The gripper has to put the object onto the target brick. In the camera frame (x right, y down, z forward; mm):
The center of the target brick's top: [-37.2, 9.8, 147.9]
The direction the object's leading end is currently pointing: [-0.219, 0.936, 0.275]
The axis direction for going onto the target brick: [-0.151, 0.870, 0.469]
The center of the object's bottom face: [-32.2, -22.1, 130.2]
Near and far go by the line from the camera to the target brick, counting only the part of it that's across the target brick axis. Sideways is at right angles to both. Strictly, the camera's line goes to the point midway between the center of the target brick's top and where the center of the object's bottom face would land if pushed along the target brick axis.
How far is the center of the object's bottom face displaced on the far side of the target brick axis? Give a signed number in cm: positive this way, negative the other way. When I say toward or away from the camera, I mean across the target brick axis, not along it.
-0.03
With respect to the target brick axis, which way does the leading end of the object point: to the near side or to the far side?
near side
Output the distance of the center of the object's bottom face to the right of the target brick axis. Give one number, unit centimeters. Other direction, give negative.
-0.06
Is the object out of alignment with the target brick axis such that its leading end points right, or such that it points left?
left
